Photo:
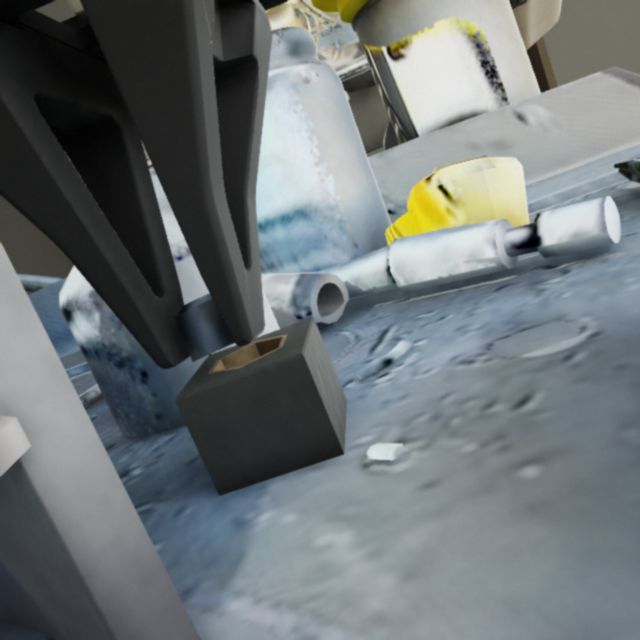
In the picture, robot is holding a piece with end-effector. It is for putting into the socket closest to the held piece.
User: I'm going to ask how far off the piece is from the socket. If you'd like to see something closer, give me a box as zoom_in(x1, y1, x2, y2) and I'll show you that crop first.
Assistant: zoom_in(150, 250, 350, 450)
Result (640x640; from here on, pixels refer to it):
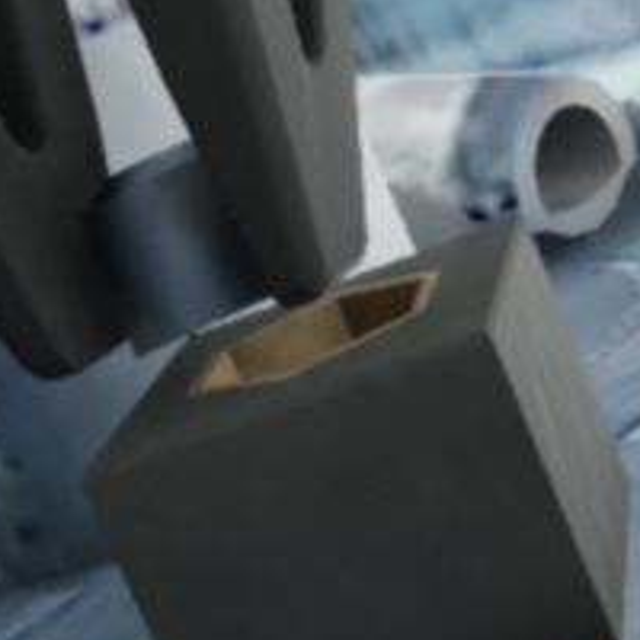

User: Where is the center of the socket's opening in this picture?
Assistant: [315, 331]

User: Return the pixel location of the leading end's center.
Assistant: [244, 309]

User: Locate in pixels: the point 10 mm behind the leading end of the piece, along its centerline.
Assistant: [185, 184]

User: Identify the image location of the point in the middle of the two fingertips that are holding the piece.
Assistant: [207, 322]

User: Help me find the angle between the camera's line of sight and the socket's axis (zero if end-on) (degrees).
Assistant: 78

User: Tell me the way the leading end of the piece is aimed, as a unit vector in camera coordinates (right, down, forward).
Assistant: [0.42, 0.91, 0.02]

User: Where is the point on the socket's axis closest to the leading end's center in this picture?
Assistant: [298, 292]

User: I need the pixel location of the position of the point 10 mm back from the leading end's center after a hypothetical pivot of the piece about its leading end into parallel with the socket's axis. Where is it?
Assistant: [189, 183]

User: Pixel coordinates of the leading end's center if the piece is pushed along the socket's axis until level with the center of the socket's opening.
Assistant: [260, 347]

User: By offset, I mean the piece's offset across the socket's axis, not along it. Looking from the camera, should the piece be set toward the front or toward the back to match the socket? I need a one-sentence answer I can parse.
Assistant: It should be set toward the front.

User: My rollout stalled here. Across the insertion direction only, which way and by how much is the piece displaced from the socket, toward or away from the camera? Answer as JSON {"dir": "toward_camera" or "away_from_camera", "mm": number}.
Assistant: {"dir": "away_from_camera", "mm": 2.4}

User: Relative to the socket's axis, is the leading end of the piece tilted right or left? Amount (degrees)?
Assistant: 1 degree right

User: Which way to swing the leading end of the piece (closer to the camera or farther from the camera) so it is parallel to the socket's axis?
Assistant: farther

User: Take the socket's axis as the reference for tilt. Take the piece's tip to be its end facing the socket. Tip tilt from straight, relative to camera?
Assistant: 11° toward the camera.
